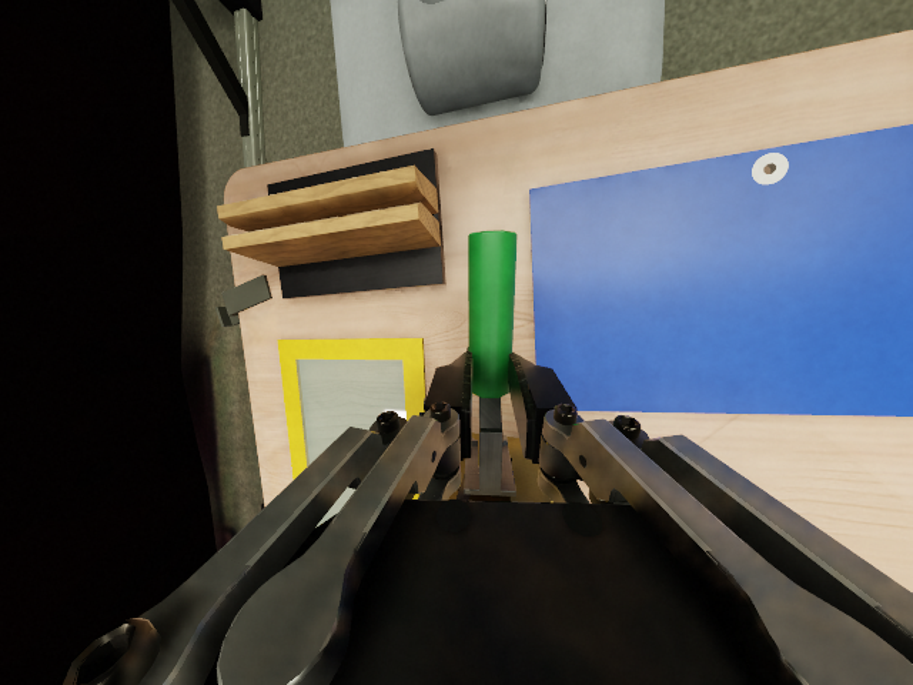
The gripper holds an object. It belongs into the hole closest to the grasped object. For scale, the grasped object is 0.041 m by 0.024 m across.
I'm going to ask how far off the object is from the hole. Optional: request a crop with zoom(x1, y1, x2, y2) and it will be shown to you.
zoom(300, 150, 690, 540)
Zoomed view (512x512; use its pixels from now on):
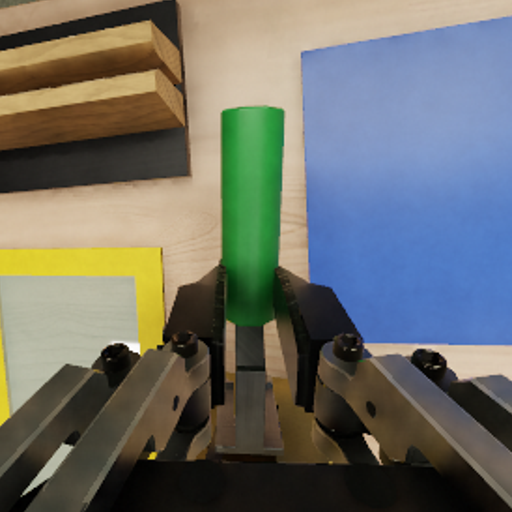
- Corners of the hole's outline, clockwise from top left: [224, 398], [278, 404], [275, 471], [204, 459]
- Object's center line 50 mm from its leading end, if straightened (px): [248, 293]
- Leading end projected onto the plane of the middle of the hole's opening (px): [246, 428]
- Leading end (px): [246, 413]
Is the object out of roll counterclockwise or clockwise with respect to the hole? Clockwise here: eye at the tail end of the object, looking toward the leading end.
Counterclockwise
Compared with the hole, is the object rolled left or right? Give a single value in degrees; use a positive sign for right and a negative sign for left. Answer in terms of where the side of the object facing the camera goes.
+9
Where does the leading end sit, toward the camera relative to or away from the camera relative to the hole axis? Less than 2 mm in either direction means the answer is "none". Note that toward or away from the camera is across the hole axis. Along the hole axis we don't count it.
none
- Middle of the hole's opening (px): [246, 428]
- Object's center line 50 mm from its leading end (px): [248, 298]
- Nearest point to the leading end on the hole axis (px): [246, 413]
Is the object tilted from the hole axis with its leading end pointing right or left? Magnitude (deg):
0°
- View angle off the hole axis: 56°
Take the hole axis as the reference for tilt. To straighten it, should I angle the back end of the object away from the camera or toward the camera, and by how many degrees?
Away from the camera, 8 degrees
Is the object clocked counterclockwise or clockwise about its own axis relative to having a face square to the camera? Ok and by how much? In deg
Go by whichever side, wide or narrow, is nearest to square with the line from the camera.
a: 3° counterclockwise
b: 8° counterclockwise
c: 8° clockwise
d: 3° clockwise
a
